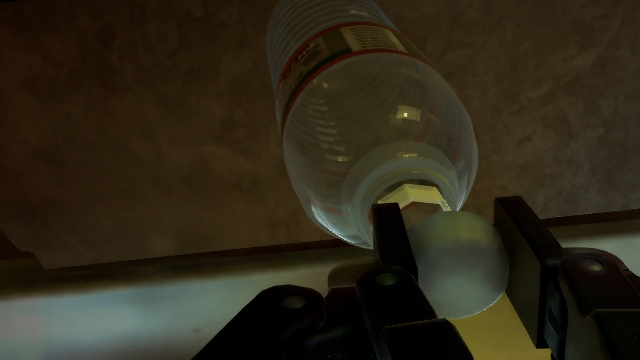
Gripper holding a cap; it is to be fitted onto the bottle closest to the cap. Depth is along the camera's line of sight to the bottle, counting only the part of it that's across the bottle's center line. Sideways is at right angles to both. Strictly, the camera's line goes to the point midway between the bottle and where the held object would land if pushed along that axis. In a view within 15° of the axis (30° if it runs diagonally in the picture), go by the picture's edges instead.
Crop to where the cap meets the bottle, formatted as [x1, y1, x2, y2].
[340, 130, 570, 360]
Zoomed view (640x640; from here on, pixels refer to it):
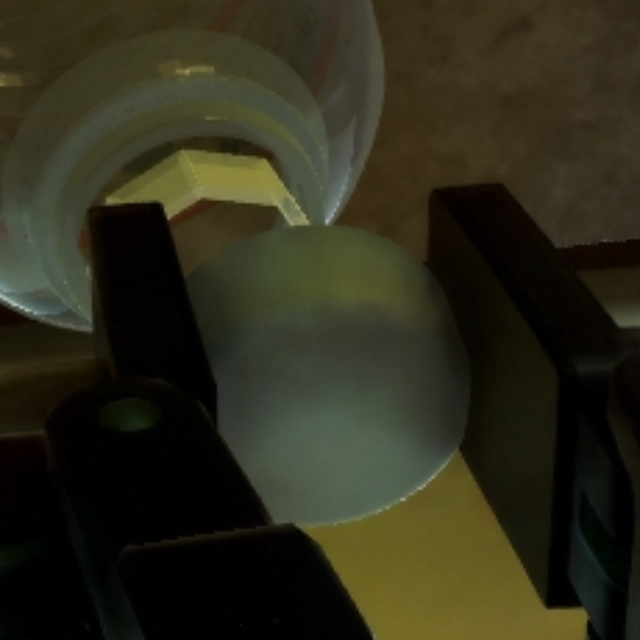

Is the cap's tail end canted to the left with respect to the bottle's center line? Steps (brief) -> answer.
Leading end at (300, 346)
10 mm back along its center line: (320, 415)
If it were straight, that would be at (334, 410)
The difference has a component of 14.5 px to the left
At about 11.3 px/mm, that's 14.5 / 11.3 = 1.3 mm
Its tail end leans asin(1.3 / 10) = 7° that way, so its leading end points to the right
=> yes

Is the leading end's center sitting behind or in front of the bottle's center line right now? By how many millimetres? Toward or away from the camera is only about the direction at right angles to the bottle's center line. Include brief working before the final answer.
Leading end at (300, 346), bottle at (215, 283)
Gap along the axis ≈ 10.5 mm
Pushed straight on, it lands at (268, 285)
Its miss has a component of 25.5 px away from the viewer
Scale that way ≈ 8.18 px/mm
Offset = 25.5 / 8.18 = 3.1 mm
=> 3.1 mm behind
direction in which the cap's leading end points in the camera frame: [-0.01, -0.52, 0.85]
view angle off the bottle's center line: 37°
